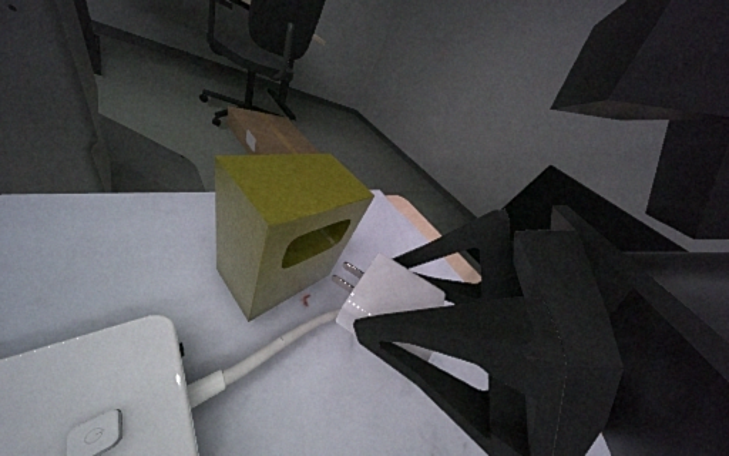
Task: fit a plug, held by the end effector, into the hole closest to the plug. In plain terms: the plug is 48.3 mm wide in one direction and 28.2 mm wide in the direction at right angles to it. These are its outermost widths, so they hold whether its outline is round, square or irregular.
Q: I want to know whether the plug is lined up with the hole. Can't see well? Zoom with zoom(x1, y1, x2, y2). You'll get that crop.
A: zoom(250, 170, 440, 360)
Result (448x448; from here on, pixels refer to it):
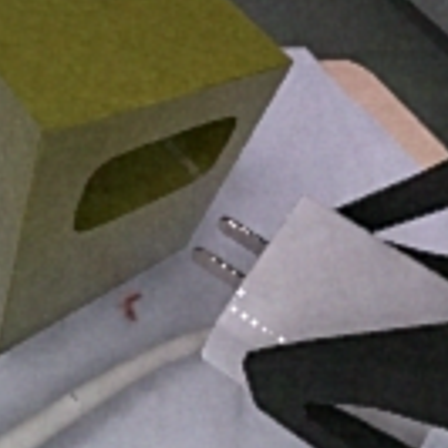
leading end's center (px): (206, 235)
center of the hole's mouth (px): (162, 171)
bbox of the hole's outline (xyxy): [73, 116, 235, 232]
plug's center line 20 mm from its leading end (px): (268, 276)
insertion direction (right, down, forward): [-0.66, -0.68, 0.31]
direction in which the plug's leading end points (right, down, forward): [-0.84, -0.51, 0.16]
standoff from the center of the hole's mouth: 21 mm
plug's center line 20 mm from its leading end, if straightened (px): (254, 292)
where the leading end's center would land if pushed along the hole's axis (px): (158, 179)
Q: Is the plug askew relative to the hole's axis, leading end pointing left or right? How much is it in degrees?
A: 16 degrees left
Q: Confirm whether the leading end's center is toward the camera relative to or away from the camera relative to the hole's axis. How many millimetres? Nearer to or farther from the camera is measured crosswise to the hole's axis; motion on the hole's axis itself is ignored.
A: Hard to tell from this view: probably between 3 mm toward and 8 mm away. I'd look again from closer, or from another side.
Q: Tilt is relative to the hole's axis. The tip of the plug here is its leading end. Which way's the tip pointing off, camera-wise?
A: Toward the camera.
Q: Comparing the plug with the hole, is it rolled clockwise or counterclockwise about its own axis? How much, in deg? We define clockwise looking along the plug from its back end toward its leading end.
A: 6 degrees counterclockwise
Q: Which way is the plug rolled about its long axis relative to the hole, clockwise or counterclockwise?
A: counterclockwise
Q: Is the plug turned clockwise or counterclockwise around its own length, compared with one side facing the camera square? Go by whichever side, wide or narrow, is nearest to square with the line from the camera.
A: clockwise
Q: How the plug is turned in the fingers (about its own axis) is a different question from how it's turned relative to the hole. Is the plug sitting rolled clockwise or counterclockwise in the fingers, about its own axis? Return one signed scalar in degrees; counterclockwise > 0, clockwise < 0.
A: 8
